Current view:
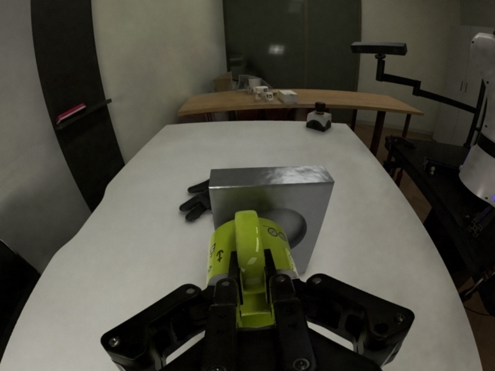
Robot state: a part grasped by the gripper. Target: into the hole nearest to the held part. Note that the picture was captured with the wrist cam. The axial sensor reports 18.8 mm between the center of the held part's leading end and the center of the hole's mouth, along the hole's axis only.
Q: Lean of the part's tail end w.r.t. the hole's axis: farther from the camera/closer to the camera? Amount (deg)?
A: closer, 1 deg
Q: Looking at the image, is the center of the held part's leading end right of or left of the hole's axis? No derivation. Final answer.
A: left
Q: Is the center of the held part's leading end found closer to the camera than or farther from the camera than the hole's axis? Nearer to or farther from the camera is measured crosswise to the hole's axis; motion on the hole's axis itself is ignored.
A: closer
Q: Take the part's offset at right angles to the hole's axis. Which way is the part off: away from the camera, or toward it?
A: toward
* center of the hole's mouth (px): (271, 234)
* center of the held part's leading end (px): (248, 245)
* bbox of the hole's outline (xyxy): [235, 207, 306, 256]
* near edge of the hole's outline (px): (269, 208)
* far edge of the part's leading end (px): (252, 266)
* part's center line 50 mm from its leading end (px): (252, 285)
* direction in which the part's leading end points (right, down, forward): [-0.08, -0.56, 0.83]
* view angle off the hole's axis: 50 deg
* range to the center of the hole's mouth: 25.4 cm
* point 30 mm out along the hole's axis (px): (275, 255)
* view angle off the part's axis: 50 deg
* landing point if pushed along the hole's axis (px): (247, 232)
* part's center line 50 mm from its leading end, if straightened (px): (252, 286)
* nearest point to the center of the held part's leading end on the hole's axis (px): (274, 247)
